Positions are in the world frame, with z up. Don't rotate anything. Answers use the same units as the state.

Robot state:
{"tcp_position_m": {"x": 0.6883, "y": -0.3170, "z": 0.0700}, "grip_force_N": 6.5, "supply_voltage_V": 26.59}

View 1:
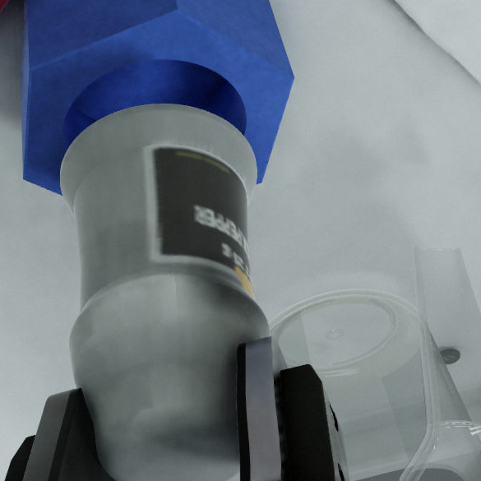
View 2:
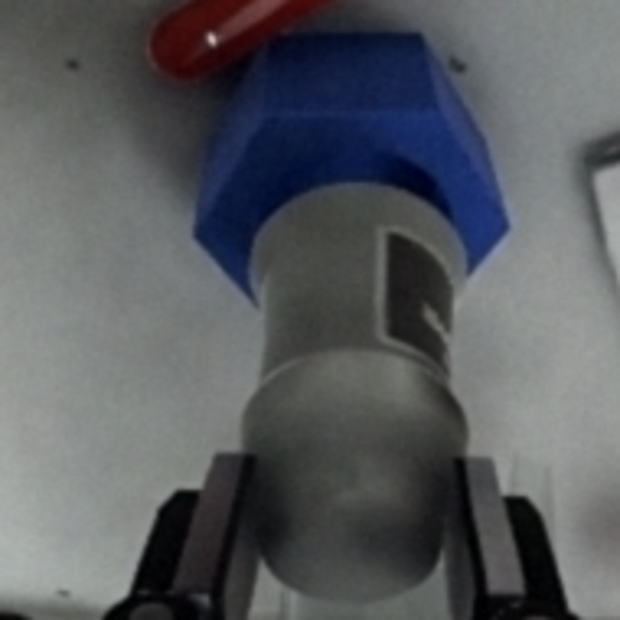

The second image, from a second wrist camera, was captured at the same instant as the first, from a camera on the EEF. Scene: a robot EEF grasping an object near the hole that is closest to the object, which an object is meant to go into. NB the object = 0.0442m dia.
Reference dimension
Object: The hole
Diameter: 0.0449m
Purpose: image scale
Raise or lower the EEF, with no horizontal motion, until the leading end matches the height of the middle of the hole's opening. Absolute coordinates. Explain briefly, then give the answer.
Now at {"x": 0.6883, "y": -0.3170, "z": 0.0700}
Move by {"x": 0.0000, "y": 0.0000, "z": -0.0188}
x: 0.6883 + 0.0000 = 0.6883
y: -0.3170 + 0.0000 = -0.3170
z: 0.0700 - 0.0188 = 0.0512
=> {"x": 0.6883, "y": -0.3170, "z": 0.0512}

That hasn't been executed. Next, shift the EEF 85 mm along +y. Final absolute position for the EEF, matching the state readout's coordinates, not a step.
{"x": 0.6883, "y": -0.2320, "z": 0.0700}

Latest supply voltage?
26.59 V
